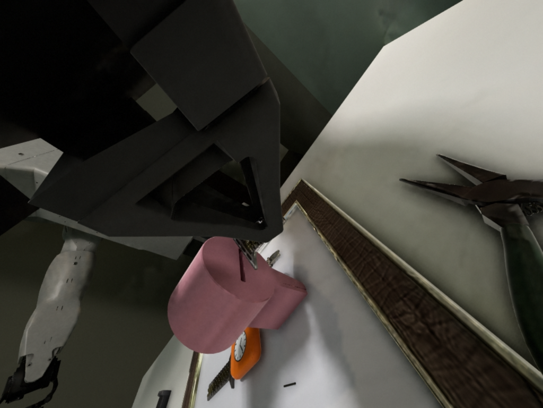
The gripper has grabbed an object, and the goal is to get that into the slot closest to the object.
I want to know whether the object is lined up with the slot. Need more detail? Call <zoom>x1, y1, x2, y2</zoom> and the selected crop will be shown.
<zoom>180, 200, 280, 300</zoom>
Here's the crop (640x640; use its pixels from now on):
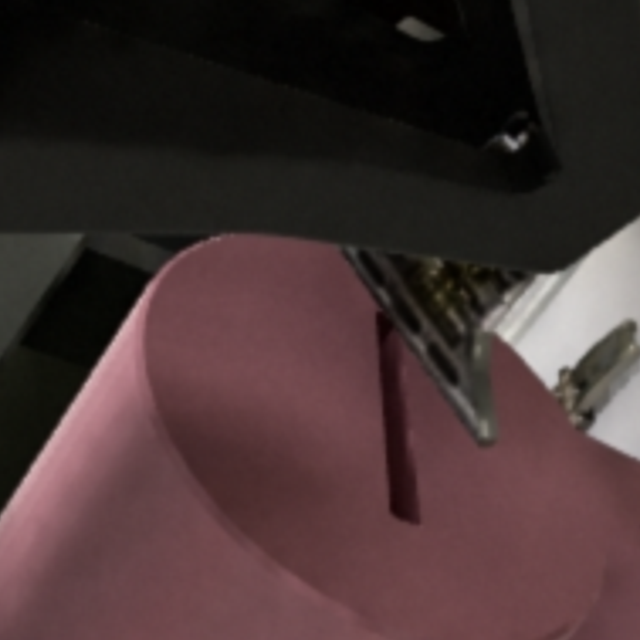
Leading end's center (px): (402, 334)
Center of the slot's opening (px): (395, 404)
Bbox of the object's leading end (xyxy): [325, 235, 491, 448]
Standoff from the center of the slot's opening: 6.9 mm
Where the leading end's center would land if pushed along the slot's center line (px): (369, 381)
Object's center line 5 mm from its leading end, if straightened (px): (426, 299)
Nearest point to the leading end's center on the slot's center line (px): (429, 357)
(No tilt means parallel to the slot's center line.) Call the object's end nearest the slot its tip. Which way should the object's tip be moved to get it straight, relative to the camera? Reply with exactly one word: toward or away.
away
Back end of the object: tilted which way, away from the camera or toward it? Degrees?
Away from the camera, 7°
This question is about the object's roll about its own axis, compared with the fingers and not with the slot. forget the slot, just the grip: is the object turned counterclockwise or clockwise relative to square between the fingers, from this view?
counterclockwise
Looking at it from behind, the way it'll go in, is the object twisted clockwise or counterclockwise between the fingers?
counterclockwise
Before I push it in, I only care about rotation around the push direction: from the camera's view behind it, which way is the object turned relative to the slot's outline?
Counterclockwise
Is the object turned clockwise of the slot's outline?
No.
